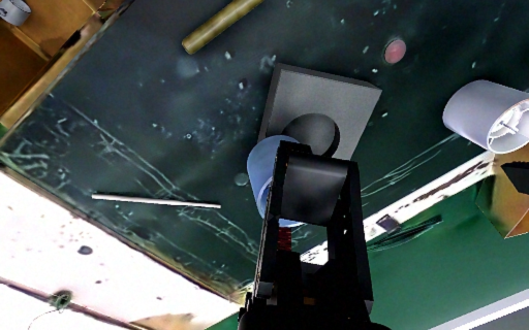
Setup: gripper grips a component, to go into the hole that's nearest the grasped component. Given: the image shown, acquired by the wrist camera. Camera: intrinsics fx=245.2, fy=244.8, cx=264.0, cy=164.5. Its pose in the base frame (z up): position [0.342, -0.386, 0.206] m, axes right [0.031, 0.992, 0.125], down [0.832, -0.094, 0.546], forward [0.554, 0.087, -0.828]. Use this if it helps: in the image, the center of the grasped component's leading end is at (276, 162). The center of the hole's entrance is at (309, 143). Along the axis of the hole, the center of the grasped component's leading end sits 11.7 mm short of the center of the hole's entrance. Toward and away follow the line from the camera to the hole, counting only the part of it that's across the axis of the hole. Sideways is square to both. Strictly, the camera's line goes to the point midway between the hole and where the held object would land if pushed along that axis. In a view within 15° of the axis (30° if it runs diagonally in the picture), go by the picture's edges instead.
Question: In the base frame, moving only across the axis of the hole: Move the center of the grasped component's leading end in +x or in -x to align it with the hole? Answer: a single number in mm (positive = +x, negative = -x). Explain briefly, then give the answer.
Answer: Move right ≈ 35.5 mm, along [-0.37, 0.93, 0.00]
Move away from the camera ≈ 2.1 mm, along [0.93, 0.37, 0.00]
x: 35.5 × -0.37 + 2.1 × 0.93 = -11.2 mm
=> -11.2

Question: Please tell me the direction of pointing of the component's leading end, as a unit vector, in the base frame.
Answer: [0.06, -0.08, -0.99]

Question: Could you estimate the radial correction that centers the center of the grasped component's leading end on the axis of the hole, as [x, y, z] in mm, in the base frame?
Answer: [-11.3, 33.7, 0.0]

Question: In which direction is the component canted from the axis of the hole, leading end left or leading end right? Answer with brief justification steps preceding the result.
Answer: Leading end at (276, 162)
10 mm back along its center line: (279, 168)
If it were straight, that would be at (278, 168)
The difference has a component of 1.1 px right
At about 1.11 px/mm, that's 1.1 / 1.11 = 1.0 mm
Its tail end leans asin(1.0 / 10) = 6° that way, so its leading end points left
=> left

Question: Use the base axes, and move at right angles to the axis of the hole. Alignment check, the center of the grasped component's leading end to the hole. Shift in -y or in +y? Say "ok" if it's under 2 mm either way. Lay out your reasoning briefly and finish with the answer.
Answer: Move right ≈ 35.5 mm, along [-0.37, 0.93, 0.00]
Move away from the camera ≈ 2.1 mm, along [0.93, 0.37, 0.00]
y: 35.5 × 0.93 + 2.1 × 0.37 = 33.8 mm
=> +y

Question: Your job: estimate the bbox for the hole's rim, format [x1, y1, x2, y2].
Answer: [278, 113, 340, 169]

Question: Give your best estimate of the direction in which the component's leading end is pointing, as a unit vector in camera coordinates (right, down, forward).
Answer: [-0.21, -0.49, 0.85]

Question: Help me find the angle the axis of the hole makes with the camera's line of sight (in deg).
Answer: 33

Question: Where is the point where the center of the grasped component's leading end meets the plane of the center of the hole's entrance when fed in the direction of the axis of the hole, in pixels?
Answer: (274, 156)
